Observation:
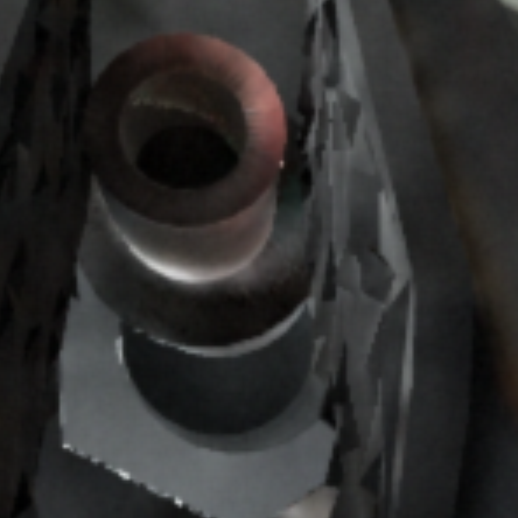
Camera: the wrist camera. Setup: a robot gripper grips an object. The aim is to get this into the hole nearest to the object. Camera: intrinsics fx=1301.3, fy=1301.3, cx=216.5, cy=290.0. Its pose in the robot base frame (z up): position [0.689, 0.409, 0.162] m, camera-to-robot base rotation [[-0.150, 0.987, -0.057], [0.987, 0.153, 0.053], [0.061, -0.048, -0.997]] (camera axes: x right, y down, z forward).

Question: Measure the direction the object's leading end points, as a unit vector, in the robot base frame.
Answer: [0.08, 0.12, -0.99]
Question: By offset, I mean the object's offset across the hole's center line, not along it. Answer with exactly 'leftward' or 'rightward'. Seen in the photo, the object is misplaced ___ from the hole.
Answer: leftward
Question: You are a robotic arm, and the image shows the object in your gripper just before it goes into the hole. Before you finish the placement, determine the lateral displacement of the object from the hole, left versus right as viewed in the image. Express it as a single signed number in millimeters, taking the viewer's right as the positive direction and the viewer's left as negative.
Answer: -1.9 mm
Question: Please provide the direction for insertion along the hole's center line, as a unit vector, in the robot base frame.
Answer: [0.00, 0.00, -1.00]
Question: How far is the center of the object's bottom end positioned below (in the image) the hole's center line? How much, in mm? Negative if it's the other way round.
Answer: -7.3
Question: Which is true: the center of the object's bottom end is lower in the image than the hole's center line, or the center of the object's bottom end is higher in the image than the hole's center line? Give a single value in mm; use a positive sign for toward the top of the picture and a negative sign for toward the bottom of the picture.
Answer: 7.3
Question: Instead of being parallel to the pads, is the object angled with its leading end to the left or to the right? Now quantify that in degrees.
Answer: 3° right
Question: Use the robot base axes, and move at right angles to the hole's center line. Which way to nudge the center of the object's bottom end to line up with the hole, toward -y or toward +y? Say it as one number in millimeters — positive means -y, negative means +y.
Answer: -3.0
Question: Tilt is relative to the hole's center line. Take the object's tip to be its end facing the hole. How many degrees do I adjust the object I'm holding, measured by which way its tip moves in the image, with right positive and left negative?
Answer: -6°
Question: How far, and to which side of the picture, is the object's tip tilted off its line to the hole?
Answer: 6° to the right
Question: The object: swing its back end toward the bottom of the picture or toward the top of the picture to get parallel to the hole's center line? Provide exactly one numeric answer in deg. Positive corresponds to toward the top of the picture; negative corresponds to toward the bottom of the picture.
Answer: -5
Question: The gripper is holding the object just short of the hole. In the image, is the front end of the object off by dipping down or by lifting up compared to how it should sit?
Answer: down
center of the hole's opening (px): (234, 332)
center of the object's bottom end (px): (217, 257)
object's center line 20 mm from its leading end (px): (206, 217)
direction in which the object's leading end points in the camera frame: [0.05, 0.14, 0.99]
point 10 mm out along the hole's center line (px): (242, 331)
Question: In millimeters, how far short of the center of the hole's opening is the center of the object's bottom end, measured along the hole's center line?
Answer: Can't tell exactly when looking along the axis: probably 0 to 9 mm. A look from the side would help.
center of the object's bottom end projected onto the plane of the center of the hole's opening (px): (215, 259)
